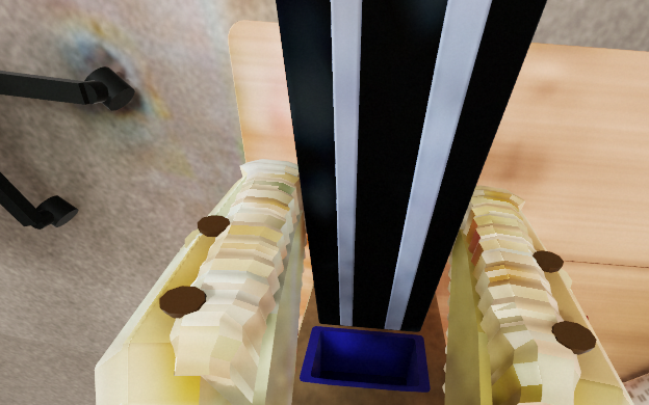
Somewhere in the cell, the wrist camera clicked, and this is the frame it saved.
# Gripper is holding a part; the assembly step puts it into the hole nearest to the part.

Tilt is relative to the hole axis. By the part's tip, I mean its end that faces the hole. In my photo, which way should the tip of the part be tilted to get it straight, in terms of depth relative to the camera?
Toward the camera
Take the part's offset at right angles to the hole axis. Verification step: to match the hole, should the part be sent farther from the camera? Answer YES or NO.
NO
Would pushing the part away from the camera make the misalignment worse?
Yes
